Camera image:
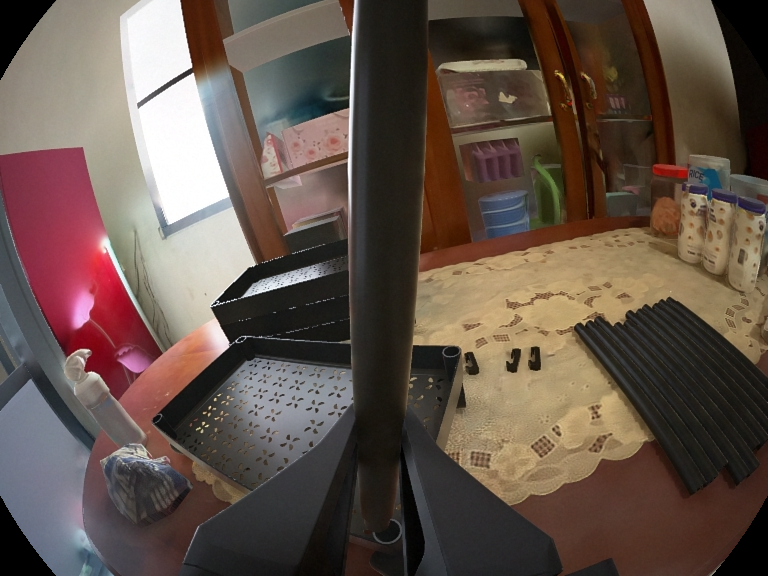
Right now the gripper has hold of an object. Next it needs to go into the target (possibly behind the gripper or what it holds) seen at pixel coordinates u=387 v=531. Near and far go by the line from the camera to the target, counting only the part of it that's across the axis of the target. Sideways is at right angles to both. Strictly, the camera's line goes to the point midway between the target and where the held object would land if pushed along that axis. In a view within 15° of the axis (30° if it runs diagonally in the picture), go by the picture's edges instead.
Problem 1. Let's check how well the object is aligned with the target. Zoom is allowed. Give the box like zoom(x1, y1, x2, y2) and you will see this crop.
zoom(310, 470, 410, 570)
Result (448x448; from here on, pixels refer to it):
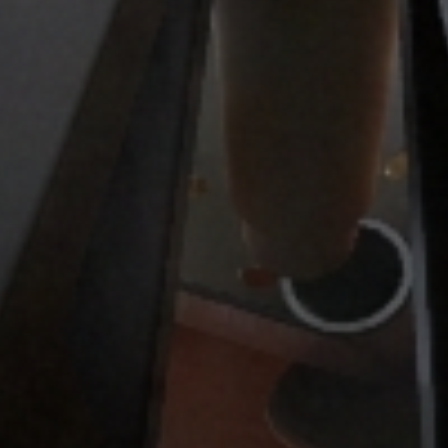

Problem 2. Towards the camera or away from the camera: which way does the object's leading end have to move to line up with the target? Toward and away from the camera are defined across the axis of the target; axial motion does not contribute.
towards

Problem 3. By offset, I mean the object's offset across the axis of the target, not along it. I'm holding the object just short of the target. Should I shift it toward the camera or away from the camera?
I should shift it toward the camera.

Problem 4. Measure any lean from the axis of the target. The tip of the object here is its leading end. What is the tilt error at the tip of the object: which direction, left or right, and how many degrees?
Left, 13.4°

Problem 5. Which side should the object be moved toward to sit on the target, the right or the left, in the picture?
right

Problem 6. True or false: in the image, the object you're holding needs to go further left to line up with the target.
False
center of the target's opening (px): (347, 273)
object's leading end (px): (300, 234)
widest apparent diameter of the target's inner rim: 108 px
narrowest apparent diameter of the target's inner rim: 92 px
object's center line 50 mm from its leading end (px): (304, 47)
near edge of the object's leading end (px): (330, 274)
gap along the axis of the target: 11.2 mm
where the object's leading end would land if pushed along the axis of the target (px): (323, 262)
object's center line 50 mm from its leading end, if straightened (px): (164, 59)
